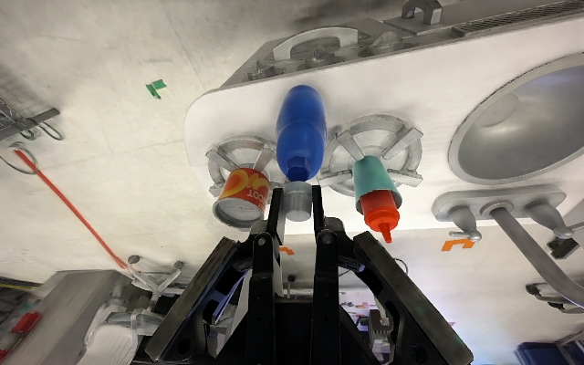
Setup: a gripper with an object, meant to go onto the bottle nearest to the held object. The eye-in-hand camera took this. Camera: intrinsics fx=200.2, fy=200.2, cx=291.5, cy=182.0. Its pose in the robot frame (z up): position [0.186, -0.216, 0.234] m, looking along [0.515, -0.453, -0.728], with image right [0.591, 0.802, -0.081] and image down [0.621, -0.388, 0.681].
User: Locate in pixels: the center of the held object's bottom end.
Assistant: (298, 189)

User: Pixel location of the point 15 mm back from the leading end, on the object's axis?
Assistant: (298, 206)

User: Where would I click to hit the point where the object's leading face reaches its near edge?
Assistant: (299, 180)

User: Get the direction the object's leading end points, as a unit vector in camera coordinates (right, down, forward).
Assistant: [0.04, -0.80, 0.59]

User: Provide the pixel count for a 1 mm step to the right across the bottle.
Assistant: 1.3

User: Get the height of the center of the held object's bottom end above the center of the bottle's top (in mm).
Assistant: 6.5

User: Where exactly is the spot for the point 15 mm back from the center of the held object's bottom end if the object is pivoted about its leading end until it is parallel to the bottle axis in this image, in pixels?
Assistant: (297, 204)

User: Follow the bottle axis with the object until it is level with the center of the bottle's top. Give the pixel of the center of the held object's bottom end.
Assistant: (299, 184)

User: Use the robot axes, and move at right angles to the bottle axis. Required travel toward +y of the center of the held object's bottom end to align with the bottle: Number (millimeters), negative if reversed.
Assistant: 5.1

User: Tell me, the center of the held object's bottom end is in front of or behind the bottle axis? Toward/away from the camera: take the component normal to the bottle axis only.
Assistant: Behind

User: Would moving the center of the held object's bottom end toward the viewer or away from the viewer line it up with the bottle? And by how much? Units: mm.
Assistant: 10.5 mm toward

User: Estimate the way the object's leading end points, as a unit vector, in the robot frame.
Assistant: [-0.17, 0.07, -0.98]

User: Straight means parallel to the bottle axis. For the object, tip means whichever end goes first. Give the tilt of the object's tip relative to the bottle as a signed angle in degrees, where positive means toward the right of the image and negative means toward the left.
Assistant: -3°

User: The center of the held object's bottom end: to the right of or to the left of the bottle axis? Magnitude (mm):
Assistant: 1.9 mm right

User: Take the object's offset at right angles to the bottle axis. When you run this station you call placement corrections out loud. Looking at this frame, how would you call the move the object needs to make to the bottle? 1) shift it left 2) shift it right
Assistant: 1

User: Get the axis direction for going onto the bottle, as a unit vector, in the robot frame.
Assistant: [0.00, 0.00, -1.00]

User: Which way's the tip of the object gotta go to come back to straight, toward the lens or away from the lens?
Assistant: Away

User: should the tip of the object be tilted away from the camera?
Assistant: yes
